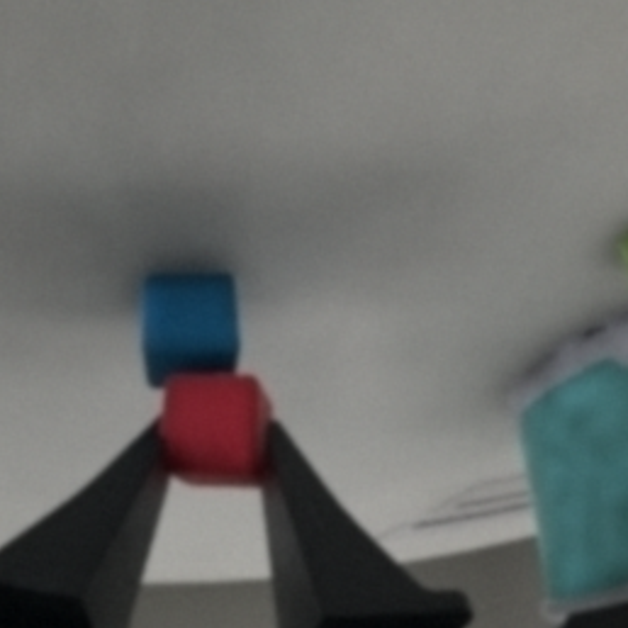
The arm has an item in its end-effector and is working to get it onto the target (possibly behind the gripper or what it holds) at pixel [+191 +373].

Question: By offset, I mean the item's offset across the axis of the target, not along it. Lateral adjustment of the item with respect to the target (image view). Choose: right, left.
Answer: Left

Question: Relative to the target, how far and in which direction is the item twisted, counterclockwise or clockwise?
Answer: It's twisted 18° counterclockwise.

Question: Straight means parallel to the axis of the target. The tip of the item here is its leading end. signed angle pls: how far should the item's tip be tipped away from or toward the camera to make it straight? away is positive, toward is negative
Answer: +5°

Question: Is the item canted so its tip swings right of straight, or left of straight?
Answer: Right

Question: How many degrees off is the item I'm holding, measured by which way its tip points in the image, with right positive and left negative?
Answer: 7°

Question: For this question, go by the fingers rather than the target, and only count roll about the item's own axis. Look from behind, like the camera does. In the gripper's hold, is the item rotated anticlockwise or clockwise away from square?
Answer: It's rotated anticlockwise by 15 degrees.
